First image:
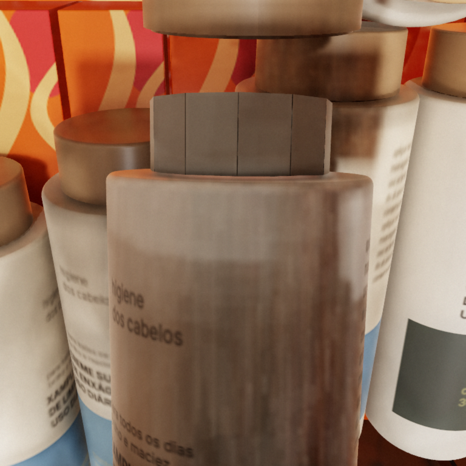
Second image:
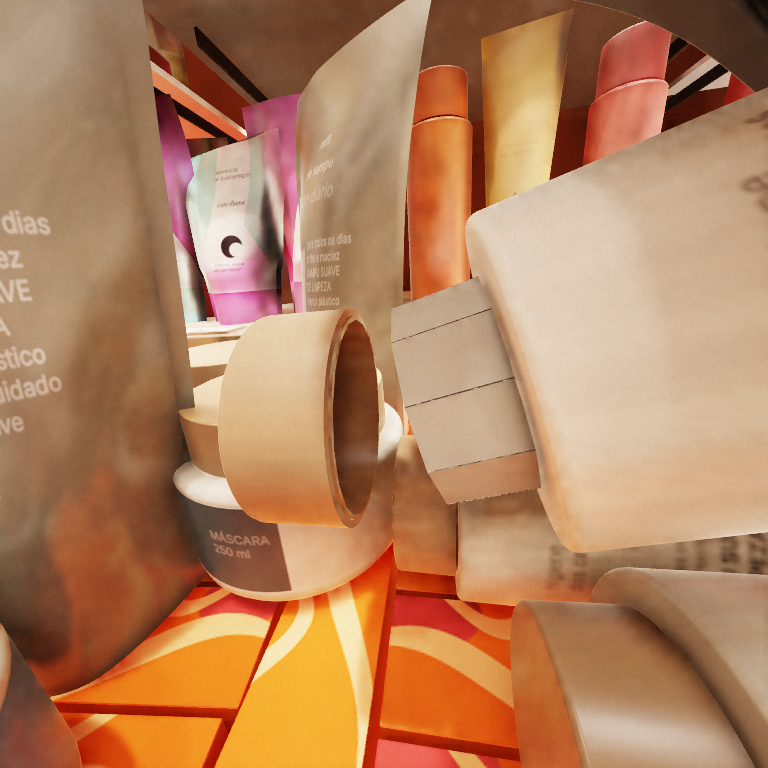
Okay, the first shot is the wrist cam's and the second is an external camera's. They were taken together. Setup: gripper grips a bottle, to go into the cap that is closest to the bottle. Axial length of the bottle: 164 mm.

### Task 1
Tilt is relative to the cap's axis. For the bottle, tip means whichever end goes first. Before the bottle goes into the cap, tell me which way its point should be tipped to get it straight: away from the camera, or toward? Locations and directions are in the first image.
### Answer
Toward
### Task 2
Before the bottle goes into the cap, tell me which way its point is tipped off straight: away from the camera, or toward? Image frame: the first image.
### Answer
Away
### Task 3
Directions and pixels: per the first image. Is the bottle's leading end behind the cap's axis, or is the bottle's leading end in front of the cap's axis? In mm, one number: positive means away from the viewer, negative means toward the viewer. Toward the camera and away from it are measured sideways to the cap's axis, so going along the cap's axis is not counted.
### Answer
-4.4
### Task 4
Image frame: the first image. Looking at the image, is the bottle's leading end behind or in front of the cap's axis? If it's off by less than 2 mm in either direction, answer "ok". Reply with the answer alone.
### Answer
In front
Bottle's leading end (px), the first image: (240,101)
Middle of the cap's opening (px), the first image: (251,29)
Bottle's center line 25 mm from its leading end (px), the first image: (238,214)
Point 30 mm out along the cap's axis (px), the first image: (249,163)
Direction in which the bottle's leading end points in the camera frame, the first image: [0.02, -0.99, -0.16]
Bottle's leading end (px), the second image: (427,401)
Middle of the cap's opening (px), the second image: (362,414)
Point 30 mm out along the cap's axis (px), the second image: (505,412)
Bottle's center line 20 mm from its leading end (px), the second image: (532,373)
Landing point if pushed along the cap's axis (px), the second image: (357,402)
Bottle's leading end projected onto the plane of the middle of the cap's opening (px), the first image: (241,30)
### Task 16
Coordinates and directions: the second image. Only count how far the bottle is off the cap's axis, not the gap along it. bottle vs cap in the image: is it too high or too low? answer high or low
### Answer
high
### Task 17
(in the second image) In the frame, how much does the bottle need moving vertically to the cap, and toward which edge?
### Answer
2.6 mm, toward the bottom edge
